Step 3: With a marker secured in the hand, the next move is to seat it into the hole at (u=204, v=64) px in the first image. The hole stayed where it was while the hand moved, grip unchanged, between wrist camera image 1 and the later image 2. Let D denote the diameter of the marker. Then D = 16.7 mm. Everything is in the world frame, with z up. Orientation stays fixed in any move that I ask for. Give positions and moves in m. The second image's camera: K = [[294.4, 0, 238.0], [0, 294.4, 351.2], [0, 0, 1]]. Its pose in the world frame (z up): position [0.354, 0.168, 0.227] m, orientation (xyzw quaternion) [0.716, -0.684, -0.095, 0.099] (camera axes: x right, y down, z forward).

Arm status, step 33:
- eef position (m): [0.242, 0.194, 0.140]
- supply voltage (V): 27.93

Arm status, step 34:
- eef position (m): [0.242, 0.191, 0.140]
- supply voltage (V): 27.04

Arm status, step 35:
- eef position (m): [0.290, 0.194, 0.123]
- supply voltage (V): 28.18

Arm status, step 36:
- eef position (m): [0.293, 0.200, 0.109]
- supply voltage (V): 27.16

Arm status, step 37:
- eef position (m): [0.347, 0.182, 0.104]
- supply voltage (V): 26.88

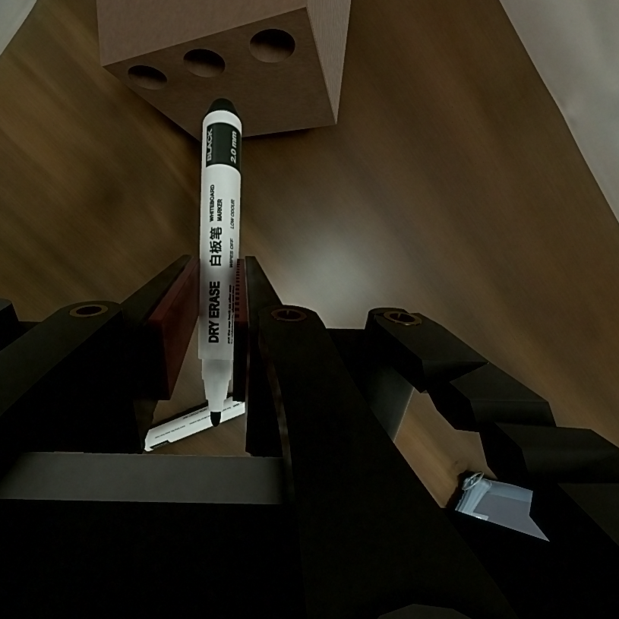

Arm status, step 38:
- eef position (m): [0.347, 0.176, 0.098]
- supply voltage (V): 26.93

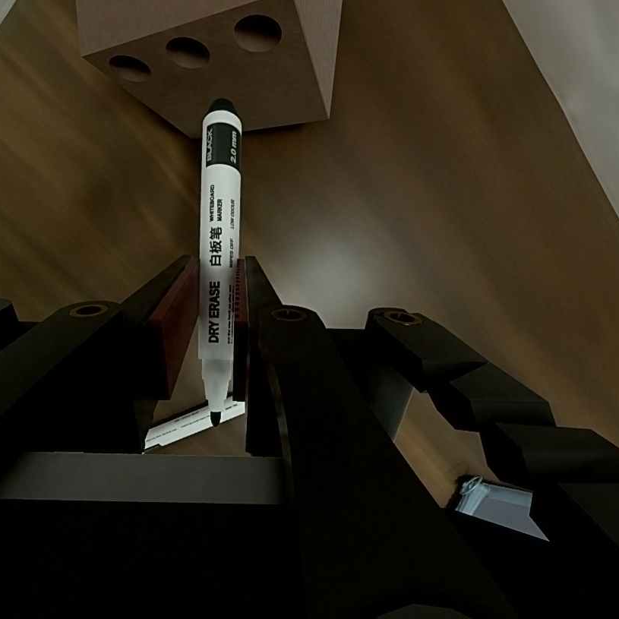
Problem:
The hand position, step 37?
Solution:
[0.347, 0.182, 0.104]

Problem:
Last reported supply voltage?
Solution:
26.93 V

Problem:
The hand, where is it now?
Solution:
[0.347, 0.176, 0.098]
